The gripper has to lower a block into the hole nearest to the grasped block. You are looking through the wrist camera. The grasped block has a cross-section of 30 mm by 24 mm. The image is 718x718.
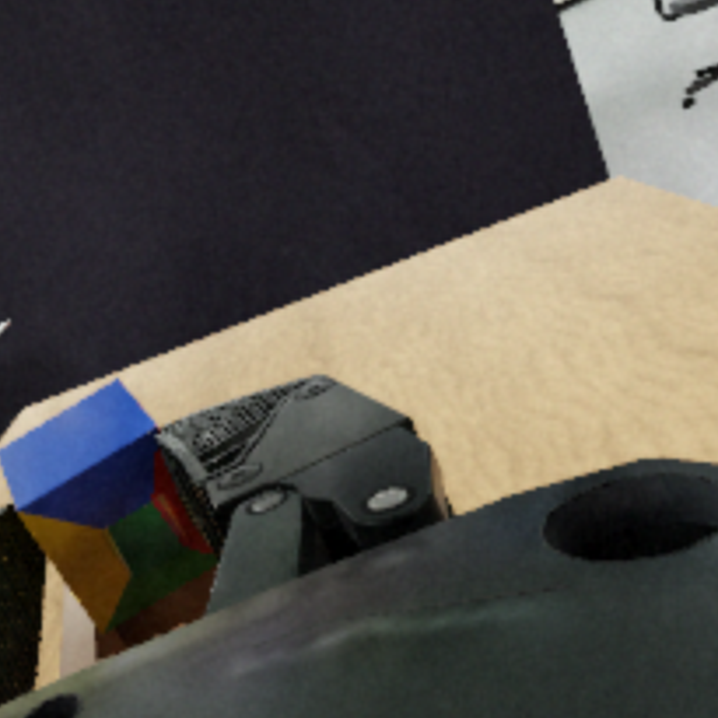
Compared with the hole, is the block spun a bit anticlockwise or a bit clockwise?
anticlockwise
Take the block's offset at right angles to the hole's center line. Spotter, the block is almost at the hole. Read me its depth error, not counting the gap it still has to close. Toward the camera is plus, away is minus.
-4.6 mm
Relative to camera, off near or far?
Far
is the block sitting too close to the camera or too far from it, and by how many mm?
too far from the camera, 4.6 mm
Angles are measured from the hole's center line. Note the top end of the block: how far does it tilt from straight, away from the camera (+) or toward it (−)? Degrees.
-12°
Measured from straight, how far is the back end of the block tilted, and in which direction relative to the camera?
12°, toward the camera
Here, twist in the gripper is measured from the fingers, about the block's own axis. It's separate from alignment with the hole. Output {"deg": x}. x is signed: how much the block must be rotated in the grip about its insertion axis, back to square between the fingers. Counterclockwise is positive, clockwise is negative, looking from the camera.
{"deg": -9}
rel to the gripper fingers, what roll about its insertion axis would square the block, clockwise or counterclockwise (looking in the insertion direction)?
clockwise
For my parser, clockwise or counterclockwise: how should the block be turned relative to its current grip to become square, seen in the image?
clockwise
